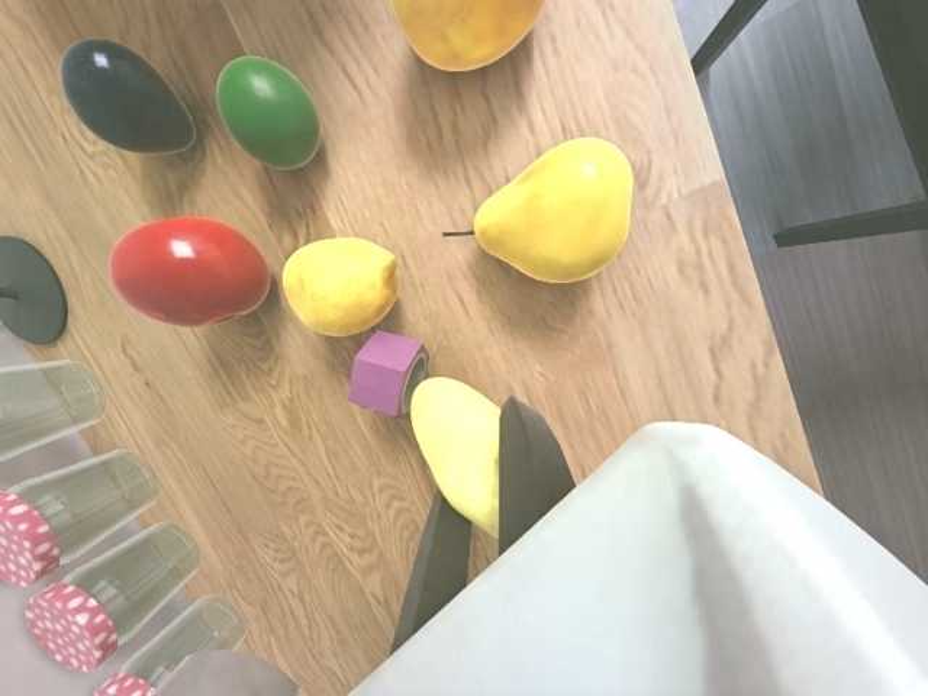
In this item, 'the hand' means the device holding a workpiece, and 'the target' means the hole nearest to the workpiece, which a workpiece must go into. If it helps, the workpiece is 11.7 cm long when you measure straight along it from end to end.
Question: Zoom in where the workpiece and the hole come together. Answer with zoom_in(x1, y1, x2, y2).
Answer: zoom_in(390, 300, 590, 500)
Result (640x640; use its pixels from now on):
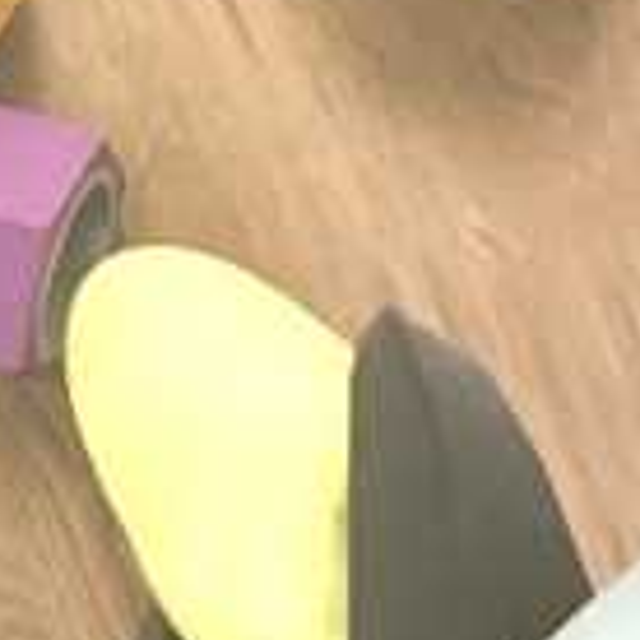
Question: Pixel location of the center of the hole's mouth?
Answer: [79, 264]
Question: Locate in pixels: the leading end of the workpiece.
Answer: [100, 271]
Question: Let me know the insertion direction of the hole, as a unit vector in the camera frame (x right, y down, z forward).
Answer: [-0.96, -0.25, 0.14]
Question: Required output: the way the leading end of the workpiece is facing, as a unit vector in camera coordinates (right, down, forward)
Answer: [-0.65, -0.65, 0.39]
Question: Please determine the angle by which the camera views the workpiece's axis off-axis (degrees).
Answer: 67
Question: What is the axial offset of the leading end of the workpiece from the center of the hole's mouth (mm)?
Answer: 6
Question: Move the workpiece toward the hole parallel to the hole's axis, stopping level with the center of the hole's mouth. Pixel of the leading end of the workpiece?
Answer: [74, 263]
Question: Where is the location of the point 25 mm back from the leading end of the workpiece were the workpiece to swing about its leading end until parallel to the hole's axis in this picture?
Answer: [213, 303]
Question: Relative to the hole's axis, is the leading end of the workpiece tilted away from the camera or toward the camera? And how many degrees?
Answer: 13° away
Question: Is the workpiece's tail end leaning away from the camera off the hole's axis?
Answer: No
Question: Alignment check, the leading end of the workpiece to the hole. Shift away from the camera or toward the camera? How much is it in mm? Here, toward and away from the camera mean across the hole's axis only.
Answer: Can't tell exactly from this view: somewhere between 6 mm toward and 10 mm away. A closer look or another angle would help.
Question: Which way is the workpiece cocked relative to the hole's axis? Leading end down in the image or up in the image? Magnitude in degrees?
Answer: 30° up
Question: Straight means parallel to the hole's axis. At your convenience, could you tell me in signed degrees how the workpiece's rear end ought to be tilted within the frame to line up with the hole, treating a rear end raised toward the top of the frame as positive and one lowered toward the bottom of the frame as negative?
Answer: +30°
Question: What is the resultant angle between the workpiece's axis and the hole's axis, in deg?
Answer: 32
